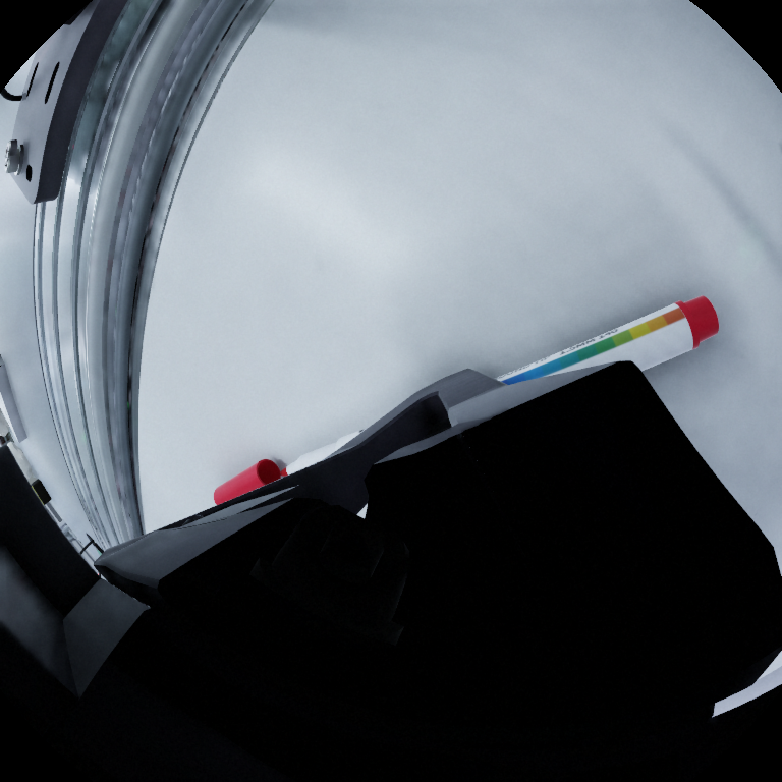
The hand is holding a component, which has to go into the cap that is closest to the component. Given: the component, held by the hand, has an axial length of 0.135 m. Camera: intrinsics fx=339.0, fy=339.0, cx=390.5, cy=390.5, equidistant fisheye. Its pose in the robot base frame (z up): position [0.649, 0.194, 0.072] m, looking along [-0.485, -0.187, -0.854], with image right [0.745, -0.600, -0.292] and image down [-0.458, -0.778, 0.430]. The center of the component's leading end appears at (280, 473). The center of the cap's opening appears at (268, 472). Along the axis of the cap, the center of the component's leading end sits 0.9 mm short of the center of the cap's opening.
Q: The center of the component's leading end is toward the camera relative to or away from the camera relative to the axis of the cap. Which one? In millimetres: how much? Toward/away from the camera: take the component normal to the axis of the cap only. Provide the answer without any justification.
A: Away, 4 mm
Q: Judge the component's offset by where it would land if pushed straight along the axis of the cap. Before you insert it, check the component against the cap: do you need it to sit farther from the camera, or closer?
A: Closer
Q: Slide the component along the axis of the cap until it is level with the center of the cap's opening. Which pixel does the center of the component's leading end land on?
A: (279, 474)
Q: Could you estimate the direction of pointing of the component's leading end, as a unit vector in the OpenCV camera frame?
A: [-0.78, 0.34, 0.53]
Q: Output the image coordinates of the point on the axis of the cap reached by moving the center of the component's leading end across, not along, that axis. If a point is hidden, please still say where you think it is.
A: (270, 472)
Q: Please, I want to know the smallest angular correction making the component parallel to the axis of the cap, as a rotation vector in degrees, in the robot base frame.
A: [0, 5, 6]
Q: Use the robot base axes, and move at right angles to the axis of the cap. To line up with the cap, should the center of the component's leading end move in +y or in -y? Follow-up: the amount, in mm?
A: +y, 3 mm
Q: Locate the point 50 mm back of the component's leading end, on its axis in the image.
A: (385, 440)
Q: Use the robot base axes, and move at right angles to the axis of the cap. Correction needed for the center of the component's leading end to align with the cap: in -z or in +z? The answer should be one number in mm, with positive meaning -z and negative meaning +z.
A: -3
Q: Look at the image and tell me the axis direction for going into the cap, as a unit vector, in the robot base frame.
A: [-1.00, 0.00, 0.01]
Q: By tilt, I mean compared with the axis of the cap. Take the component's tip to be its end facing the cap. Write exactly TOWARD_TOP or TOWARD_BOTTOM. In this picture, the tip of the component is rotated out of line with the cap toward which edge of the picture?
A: TOWARD_TOP
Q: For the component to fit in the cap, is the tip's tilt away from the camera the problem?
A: Yes
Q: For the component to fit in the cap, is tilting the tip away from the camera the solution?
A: No
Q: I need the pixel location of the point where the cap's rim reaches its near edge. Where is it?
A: (259, 477)
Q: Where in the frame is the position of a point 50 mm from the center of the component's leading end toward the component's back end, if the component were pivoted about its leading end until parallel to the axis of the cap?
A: (379, 417)
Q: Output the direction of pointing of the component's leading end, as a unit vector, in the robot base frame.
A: [-0.99, 0.10, -0.08]
